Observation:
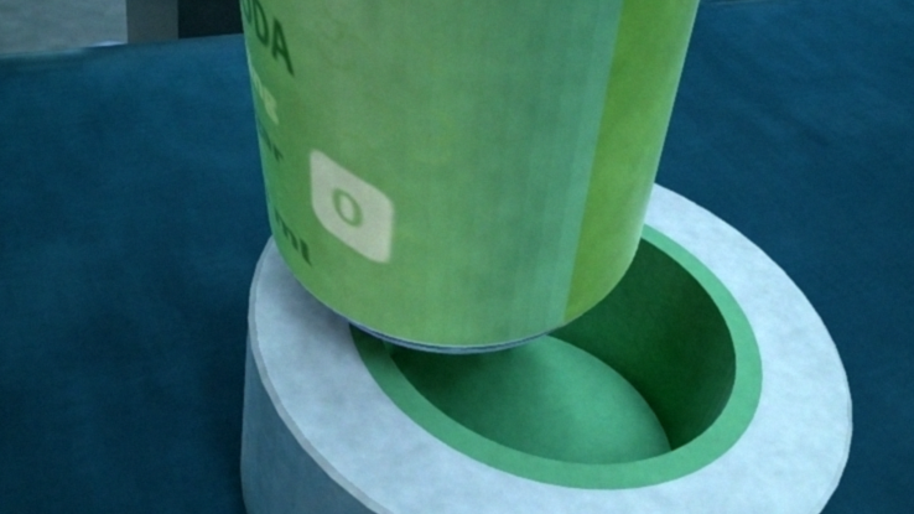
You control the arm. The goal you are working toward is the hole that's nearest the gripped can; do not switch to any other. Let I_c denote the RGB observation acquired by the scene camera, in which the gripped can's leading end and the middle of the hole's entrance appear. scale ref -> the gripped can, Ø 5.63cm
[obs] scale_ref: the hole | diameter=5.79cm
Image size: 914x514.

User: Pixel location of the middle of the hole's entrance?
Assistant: [557, 316]
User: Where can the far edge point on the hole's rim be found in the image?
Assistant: [577, 211]
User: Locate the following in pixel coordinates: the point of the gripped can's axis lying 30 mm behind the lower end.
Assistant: [463, 76]
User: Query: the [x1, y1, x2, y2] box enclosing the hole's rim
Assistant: [375, 202, 735, 463]
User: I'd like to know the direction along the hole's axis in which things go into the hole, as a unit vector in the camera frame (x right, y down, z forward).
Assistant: [-0.18, 0.75, 0.64]
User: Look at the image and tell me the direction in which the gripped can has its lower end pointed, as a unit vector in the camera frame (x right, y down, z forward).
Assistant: [-0.05, 0.68, 0.73]
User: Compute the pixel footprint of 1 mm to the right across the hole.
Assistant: 6.4
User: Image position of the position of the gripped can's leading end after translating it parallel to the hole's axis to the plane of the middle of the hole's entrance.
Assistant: [447, 266]
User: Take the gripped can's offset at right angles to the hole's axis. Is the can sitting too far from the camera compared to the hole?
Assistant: Yes
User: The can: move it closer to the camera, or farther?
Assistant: Closer
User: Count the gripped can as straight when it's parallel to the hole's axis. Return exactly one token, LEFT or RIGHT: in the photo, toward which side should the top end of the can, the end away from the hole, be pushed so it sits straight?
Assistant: RIGHT
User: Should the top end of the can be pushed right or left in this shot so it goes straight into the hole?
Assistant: Right.
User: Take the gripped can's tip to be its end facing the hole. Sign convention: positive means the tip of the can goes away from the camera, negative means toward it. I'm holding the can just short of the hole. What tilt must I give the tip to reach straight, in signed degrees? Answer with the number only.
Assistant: -8.2
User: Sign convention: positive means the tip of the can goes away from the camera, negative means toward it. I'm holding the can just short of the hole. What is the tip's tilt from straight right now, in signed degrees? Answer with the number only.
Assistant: 8.2
